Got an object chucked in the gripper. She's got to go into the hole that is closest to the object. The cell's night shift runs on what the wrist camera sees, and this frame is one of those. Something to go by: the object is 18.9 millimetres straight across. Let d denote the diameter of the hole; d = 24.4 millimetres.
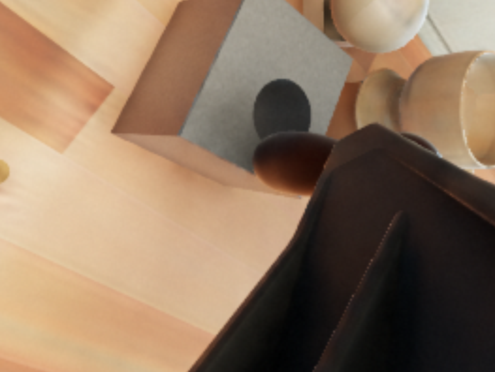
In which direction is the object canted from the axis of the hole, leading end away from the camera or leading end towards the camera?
away

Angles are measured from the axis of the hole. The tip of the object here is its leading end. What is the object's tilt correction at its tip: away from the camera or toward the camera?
The tip needs 13° toward the camera.

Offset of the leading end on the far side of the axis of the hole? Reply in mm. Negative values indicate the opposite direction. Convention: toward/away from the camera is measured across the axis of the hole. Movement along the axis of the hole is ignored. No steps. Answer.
-6

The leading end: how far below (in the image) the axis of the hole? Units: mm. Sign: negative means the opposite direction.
15

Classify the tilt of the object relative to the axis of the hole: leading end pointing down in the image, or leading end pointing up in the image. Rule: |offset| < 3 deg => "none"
none

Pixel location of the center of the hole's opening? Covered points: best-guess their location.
(283, 115)

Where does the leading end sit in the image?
(276, 160)

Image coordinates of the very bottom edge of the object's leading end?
(275, 187)

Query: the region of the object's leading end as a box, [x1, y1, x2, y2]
[251, 134, 300, 187]

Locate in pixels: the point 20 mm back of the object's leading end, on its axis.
(305, 164)

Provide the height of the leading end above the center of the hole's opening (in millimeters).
5 mm

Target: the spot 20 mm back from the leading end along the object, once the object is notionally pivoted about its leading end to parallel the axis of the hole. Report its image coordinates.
(318, 164)

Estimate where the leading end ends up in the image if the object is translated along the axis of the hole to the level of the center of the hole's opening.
(268, 160)
